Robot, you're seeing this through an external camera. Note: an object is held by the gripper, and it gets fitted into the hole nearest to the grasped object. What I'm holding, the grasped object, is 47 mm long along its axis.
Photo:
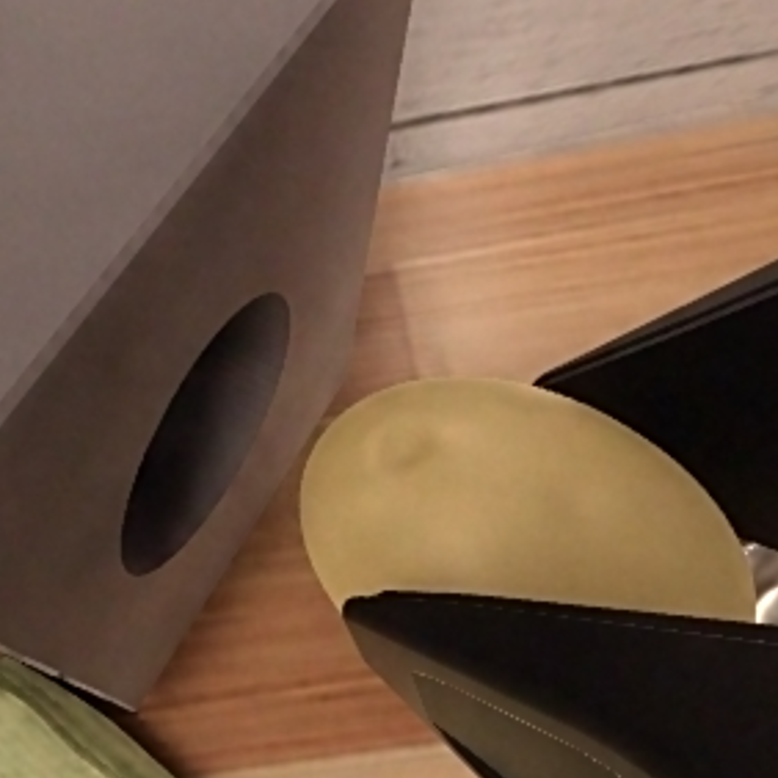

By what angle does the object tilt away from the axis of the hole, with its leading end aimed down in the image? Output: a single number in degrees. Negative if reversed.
0
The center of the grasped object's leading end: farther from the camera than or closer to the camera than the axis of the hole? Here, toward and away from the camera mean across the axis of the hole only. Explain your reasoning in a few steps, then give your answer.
Leading end at (312, 449), hole at (213, 440)
Gap along the axis ≈ 11.5 mm
Pushed straight in, it lands at (219, 402)
Its miss has a component of 11.1 px closer to the camera
Scale that way ≈ 2.85 px/mm
Offset = 11.1 / 2.85 = 3.9 mm
Final answer: closer
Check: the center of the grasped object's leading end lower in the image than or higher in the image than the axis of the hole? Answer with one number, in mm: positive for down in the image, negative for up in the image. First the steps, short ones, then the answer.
Leading end at (312, 449), hole at (213, 440)
Gap along the axis ≈ 11.5 mm
Pushed straight in, it lands at (219, 402)
Its miss has a component of 37.0 px up in the image
Scale that way ≈ 9.02 px/mm
Offset = 37.0 / 9.02 = 4.1 mm
Final answer: -4.1
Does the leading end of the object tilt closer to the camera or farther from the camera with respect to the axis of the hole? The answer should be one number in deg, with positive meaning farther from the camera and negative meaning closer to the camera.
-10
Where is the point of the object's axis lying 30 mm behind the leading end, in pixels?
(570, 582)
